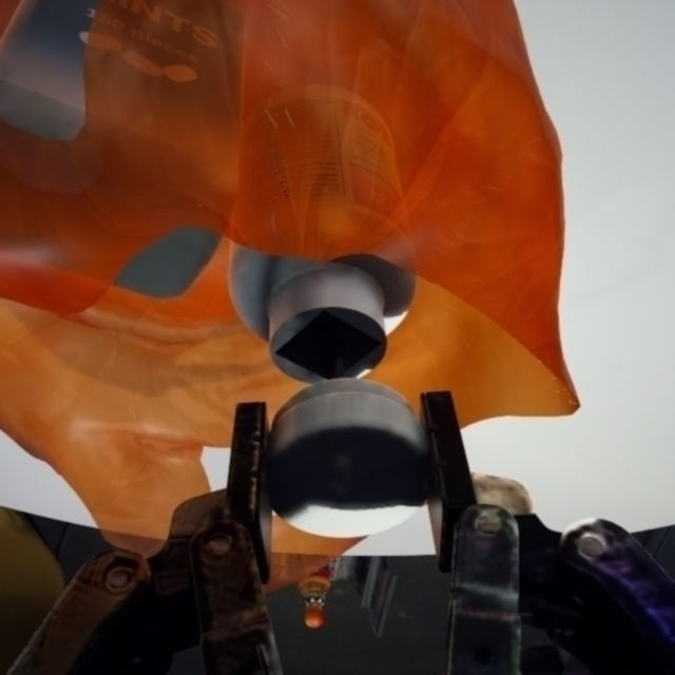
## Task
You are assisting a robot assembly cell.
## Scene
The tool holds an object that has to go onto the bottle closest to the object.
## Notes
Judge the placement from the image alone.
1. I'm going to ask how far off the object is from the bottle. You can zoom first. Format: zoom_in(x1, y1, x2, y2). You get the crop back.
zoom_in(170, 240, 470, 540)
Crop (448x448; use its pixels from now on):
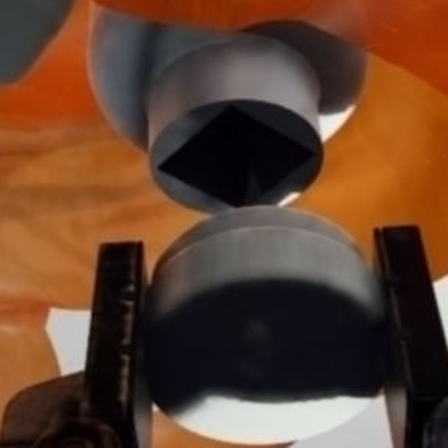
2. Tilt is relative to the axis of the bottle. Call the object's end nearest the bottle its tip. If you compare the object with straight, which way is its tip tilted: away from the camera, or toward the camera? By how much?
Away from the camera, 9 degrees
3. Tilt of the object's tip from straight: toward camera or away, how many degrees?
Away, 9°
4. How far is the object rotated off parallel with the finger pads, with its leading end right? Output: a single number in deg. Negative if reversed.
0
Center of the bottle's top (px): [236, 161]
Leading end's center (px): [260, 288]
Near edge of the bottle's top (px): [231, 99]
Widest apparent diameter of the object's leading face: 219 px
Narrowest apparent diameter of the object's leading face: 154 px
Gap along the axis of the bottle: 28 mm
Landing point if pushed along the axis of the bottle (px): [249, 161]
